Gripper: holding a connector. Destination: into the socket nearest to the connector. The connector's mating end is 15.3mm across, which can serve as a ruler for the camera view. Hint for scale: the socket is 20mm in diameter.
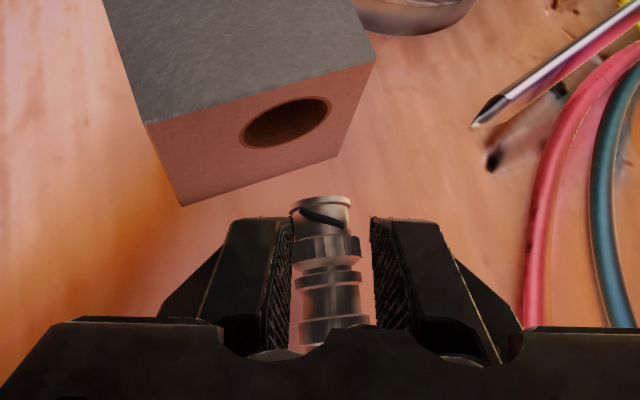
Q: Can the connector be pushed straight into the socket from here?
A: No. Tilt the connector's back end 15° right, pivoting on its leading end. Then slide it straight in.
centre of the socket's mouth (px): [285, 124]
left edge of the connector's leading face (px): [288, 208]
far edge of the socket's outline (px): [292, 139]
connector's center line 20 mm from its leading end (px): [330, 300]
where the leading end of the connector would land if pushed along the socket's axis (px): [285, 123]
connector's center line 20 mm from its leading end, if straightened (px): [356, 294]
